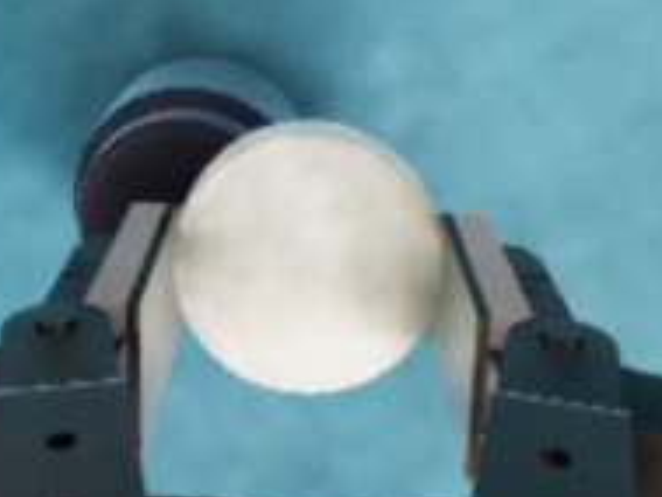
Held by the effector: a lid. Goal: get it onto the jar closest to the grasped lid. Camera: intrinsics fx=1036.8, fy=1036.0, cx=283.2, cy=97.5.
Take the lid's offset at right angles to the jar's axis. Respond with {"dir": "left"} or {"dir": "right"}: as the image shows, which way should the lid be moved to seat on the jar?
{"dir": "left"}
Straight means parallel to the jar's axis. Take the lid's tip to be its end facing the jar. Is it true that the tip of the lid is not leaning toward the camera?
Yes
